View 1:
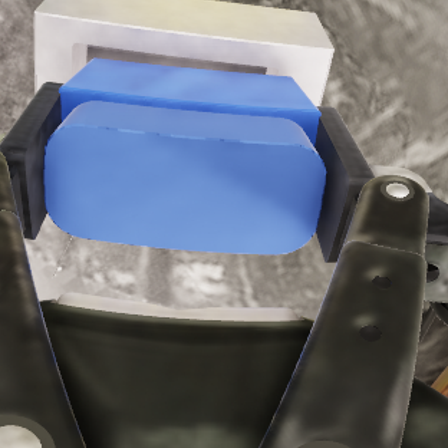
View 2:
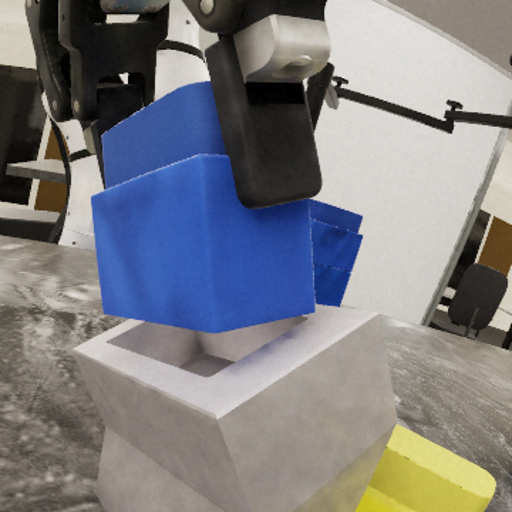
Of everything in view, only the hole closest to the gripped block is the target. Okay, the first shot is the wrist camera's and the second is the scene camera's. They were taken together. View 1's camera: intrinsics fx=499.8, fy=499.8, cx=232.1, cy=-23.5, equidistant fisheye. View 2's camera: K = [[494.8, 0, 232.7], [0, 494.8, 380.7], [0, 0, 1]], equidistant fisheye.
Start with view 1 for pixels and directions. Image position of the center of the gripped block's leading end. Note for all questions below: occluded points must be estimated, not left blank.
[188, 116]
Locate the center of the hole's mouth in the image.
[170, 102]
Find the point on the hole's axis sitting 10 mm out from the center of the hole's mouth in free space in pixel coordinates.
[167, 119]
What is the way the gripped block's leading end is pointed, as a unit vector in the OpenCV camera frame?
[-0.06, -0.03, 1.00]
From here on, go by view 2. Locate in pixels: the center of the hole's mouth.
[193, 330]
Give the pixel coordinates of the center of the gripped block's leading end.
[196, 312]
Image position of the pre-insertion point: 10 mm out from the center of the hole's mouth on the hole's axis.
[182, 299]
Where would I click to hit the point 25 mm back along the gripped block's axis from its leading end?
[188, 222]
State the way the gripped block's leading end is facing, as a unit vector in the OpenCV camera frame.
[0.08, 0.96, 0.28]
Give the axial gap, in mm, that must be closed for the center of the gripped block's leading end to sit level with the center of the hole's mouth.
6.7 mm
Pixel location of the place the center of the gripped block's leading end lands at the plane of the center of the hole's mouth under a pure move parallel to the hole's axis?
[203, 333]
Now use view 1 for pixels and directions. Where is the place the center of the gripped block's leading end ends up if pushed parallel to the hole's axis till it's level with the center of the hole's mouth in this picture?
[189, 105]
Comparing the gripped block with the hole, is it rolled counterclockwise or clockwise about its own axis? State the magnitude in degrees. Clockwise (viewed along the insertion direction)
2 deg counterclockwise
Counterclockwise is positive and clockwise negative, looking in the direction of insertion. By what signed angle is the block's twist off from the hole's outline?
+2°
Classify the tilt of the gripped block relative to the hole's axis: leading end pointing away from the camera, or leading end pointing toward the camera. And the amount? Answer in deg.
15 deg away
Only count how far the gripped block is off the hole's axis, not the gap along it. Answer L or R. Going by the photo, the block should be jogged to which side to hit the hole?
L
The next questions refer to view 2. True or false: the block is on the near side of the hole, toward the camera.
True
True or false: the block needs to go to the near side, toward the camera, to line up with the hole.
False
